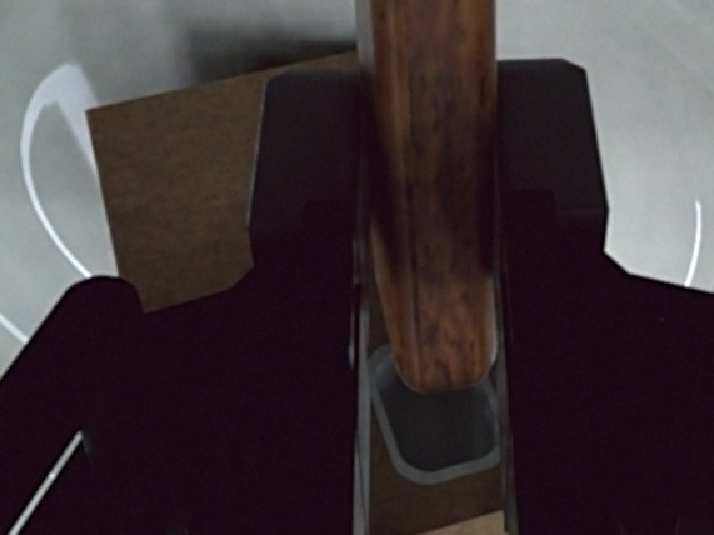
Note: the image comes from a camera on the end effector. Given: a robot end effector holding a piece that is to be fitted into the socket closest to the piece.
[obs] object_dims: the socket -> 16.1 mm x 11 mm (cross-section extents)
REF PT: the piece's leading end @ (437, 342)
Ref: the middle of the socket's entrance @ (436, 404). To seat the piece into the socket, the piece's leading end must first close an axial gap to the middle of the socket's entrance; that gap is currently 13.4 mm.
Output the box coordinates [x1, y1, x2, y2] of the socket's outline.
[374, 340, 500, 472]
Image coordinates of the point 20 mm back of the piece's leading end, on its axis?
(432, 210)
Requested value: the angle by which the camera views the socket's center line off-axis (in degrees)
35
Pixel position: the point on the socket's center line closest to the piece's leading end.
(432, 327)
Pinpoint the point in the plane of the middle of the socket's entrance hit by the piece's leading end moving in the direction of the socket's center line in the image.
(440, 419)
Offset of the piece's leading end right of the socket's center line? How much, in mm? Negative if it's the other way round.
+0.4
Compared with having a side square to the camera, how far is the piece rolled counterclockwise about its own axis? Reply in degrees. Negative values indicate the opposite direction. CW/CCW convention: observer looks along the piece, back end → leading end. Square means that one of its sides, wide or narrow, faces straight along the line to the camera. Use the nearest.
+10
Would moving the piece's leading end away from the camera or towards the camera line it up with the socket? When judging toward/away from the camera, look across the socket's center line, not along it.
Away
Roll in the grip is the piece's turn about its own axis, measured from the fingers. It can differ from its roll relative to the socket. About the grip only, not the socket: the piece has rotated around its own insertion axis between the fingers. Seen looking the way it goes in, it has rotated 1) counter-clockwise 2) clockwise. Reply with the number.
1
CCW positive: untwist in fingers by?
-10°
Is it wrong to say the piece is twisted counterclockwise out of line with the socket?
Yes
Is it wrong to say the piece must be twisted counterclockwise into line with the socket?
No
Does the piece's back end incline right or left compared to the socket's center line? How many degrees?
0 degrees
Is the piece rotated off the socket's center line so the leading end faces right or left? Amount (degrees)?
0 degrees
